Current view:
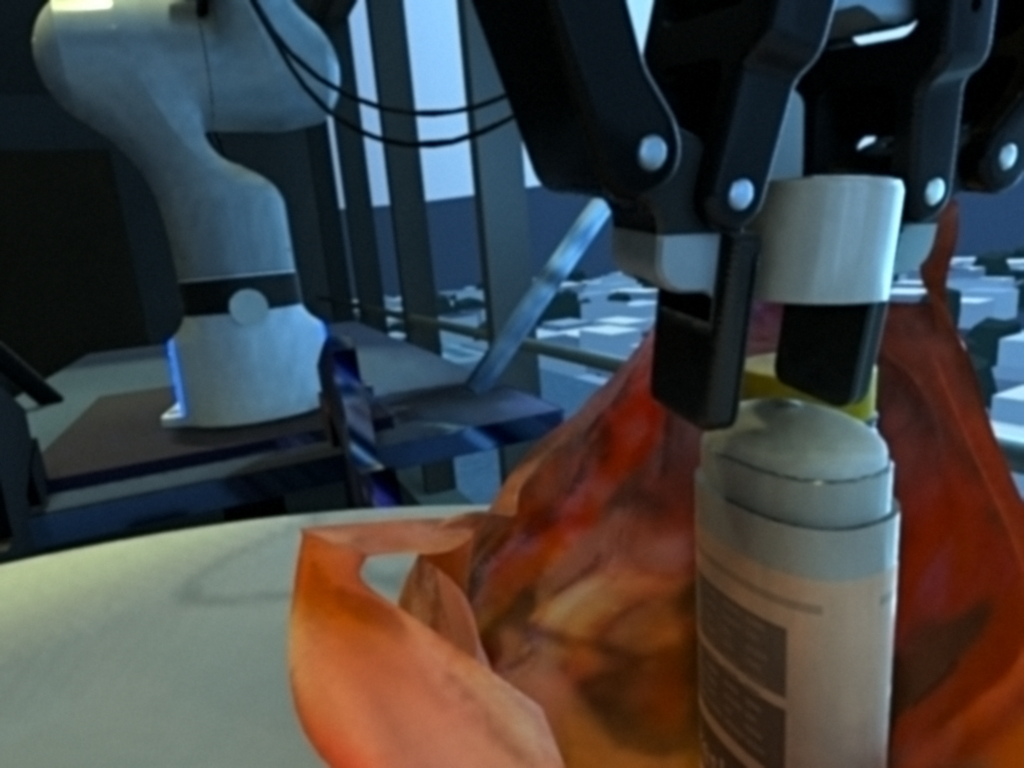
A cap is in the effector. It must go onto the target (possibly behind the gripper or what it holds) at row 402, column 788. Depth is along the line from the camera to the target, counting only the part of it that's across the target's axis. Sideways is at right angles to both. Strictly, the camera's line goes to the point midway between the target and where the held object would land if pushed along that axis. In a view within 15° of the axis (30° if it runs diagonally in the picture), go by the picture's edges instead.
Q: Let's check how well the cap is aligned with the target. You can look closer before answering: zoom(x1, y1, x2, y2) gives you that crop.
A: zoom(620, 80, 970, 430)
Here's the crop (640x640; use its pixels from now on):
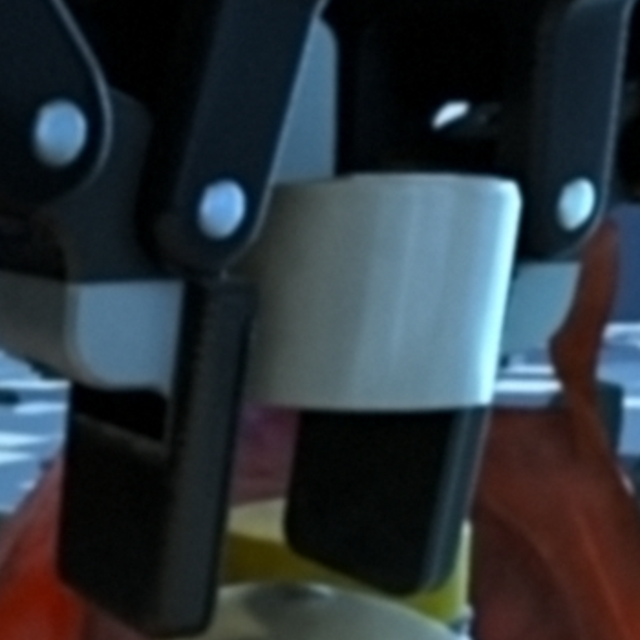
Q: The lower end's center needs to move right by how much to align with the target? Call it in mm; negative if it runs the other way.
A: 3.7
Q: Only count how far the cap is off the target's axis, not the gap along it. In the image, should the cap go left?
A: No
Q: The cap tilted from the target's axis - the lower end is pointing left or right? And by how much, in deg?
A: 5 degrees left
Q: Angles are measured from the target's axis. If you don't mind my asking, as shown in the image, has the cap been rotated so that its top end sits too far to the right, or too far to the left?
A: Its top end sits 5° too far to the right.
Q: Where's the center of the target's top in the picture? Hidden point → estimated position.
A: (308, 589)
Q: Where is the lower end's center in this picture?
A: (275, 385)
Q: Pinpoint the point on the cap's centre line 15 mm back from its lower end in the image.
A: (289, 247)
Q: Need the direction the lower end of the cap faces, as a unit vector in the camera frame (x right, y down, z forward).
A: [0.00, 0.97, 0.25]
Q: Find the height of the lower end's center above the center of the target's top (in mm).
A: 23.8
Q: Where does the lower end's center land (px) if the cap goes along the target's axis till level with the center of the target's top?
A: (274, 590)
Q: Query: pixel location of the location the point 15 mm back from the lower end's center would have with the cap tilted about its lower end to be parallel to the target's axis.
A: (276, 248)
